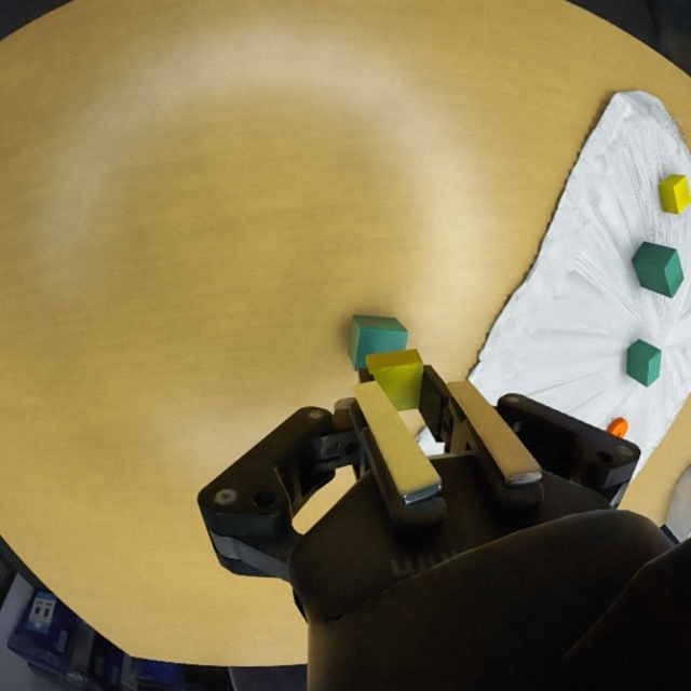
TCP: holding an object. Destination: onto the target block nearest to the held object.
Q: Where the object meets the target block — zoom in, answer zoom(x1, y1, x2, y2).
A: zoom(320, 320, 440, 440)
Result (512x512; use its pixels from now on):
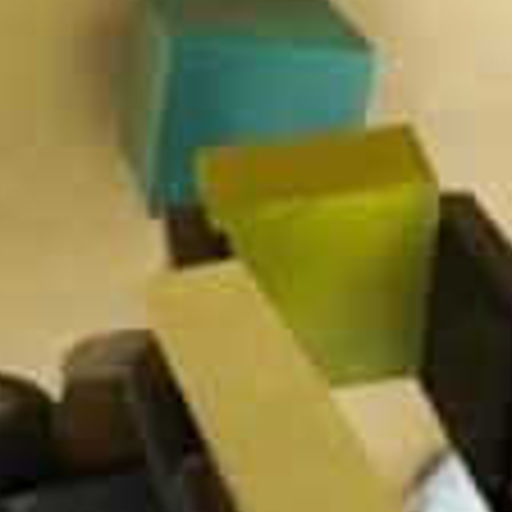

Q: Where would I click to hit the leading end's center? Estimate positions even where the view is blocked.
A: (311, 230)

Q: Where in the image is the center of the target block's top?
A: (263, 136)

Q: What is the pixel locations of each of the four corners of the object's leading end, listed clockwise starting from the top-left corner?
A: (194, 148), (412, 119), (417, 305), (215, 334)

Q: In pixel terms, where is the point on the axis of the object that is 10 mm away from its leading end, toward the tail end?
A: (324, 274)

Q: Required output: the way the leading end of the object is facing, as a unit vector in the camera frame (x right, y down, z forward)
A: [-0.04, -0.43, 0.90]

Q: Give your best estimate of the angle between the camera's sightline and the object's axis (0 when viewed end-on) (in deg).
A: 32°

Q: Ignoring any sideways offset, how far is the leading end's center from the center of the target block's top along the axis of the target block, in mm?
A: 30.8 mm

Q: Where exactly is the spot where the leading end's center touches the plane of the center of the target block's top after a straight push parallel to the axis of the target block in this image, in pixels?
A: (249, 131)

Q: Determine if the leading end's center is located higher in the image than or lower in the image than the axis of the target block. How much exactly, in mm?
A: higher, 0.9 mm

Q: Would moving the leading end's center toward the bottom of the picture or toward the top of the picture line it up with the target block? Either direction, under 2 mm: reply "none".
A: none

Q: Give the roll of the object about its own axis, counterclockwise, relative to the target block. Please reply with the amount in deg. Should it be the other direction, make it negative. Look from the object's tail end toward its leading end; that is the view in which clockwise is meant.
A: 14

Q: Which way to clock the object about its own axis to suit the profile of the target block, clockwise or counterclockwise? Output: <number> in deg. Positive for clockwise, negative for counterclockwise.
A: 14

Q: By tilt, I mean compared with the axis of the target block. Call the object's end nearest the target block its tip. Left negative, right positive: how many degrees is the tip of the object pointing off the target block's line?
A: 7°

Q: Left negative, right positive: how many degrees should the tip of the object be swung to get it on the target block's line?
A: -7°
